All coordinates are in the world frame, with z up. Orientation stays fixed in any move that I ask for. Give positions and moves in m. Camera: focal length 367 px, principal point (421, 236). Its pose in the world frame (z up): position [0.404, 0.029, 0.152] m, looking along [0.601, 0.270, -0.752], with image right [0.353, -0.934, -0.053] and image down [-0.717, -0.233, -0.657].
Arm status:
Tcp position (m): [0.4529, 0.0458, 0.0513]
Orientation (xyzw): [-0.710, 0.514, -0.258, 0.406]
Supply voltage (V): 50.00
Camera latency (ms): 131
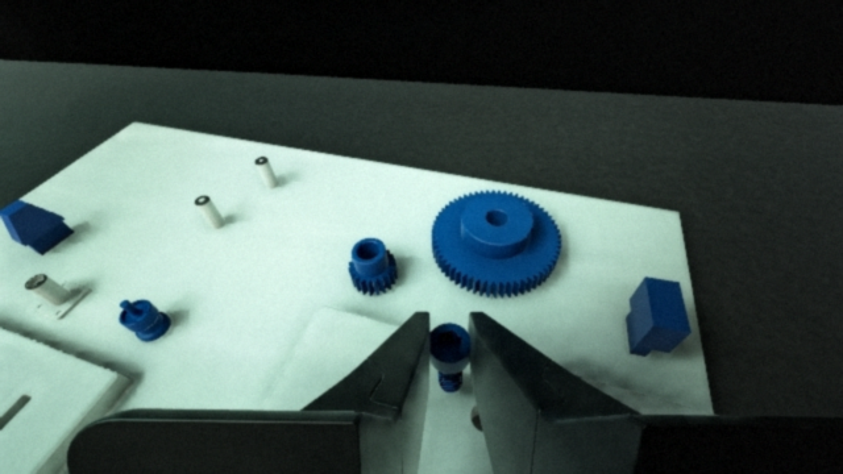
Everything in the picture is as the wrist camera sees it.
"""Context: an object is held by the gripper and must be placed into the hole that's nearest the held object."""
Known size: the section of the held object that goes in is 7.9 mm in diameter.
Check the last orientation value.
[-0.710, 0.514, -0.258, 0.406]
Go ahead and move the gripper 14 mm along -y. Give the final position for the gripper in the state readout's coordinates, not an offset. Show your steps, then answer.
Now at [0.4529, 0.0458, 0.0513]
Move by [0.0000, -0.0140, 0.0000]
x: 0.4529 + 0.0000 = 0.4529
y: 0.0458 - 0.0140 = 0.0318
z: 0.0513 + 0.0000 = 0.0513
Answer: [0.4529, 0.0318, 0.0513]
